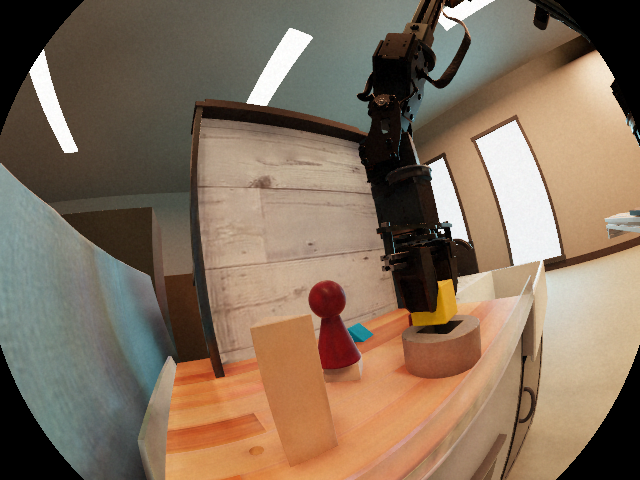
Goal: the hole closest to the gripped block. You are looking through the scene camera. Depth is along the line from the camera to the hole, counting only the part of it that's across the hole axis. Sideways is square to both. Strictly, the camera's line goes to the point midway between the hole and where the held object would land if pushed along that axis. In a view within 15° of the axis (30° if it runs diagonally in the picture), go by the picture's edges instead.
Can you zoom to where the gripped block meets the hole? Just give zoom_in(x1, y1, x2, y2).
zoom_in(370, 270, 480, 380)
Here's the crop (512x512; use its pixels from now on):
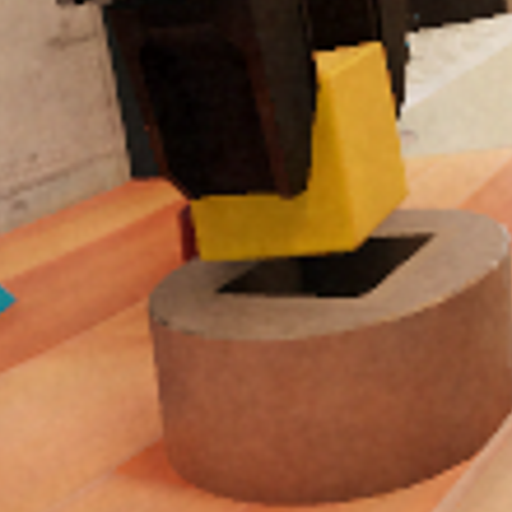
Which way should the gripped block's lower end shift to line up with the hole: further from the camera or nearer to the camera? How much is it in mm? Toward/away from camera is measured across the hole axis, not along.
Can't tell exactly from this view: probably between 3 mm nearer and 9 mm further. A closer look or another angle would help.
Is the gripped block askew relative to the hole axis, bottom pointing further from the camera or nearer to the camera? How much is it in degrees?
nearer, 1°
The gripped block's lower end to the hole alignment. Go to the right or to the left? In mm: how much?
right, 3 mm
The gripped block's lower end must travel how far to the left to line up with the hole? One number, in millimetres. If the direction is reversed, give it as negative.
-3
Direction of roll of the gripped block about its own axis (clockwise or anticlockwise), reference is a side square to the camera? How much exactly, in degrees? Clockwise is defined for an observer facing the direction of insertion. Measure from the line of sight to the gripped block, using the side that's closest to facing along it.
clockwise, 25°
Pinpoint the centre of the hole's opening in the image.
x=327, y=265
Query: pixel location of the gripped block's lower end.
x=308, y=231
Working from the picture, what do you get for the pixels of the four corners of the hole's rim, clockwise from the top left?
x=209, y=294, x=297, y=238, x=438, y=233, x=363, y=297
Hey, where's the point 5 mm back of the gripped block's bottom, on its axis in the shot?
x=304, y=203
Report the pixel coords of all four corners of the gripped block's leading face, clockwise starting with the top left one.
x=197, y=264, x=269, y=213, x=411, y=196, x=356, y=252
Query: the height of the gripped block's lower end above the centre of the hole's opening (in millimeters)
6 mm
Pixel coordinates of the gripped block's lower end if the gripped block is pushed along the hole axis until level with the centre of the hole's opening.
x=312, y=265
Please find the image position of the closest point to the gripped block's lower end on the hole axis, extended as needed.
x=323, y=230
